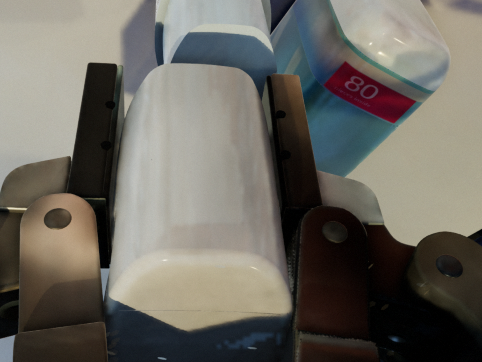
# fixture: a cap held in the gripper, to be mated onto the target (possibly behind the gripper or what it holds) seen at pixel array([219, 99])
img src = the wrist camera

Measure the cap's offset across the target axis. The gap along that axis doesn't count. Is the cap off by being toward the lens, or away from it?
Toward the lens, 0.6 mm.
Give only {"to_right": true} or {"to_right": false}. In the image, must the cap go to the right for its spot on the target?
{"to_right": true}
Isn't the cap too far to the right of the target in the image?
No
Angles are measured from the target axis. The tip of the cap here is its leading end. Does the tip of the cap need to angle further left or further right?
Further left
